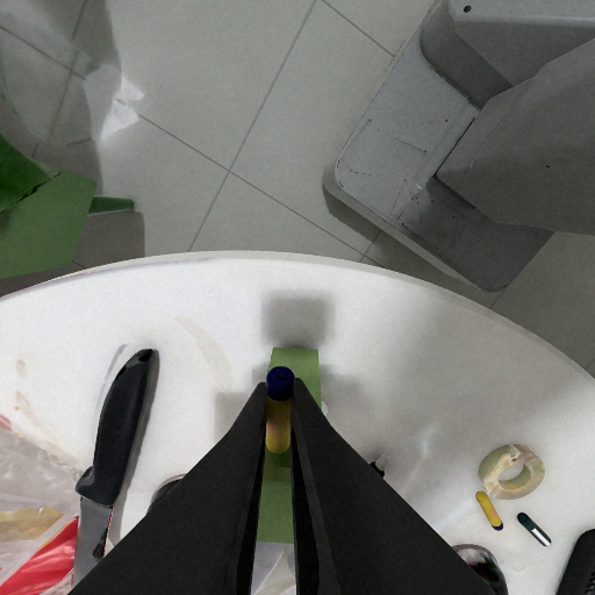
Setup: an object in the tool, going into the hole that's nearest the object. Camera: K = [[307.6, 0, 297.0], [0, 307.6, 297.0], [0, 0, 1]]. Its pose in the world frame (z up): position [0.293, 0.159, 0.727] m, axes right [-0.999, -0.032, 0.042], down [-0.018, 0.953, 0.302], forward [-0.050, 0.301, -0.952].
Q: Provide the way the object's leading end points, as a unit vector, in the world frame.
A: [0.02, 0.95, -0.31]
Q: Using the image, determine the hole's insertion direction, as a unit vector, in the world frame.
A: [0.00, 1.00, 0.00]
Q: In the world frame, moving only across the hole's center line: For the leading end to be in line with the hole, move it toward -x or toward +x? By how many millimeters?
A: -x, 4.1 mm
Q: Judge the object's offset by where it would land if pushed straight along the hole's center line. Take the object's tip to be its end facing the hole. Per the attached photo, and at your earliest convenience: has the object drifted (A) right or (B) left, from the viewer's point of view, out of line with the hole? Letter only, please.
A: B
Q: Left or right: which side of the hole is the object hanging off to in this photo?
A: left
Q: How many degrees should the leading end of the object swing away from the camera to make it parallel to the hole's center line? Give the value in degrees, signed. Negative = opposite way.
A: -17.9
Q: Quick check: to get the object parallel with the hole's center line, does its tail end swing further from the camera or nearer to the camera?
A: further
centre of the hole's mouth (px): (287, 452)
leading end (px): (277, 442)
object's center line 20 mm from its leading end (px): (279, 413)
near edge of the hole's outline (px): (287, 468)
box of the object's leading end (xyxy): [265, 431, 289, 454]
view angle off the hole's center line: 45.8 deg
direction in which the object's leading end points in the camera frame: [-0.06, 0.81, 0.58]
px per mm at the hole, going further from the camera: 1.9
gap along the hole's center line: 4.1 mm
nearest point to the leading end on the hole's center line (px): (288, 444)
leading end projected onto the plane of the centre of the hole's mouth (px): (277, 450)
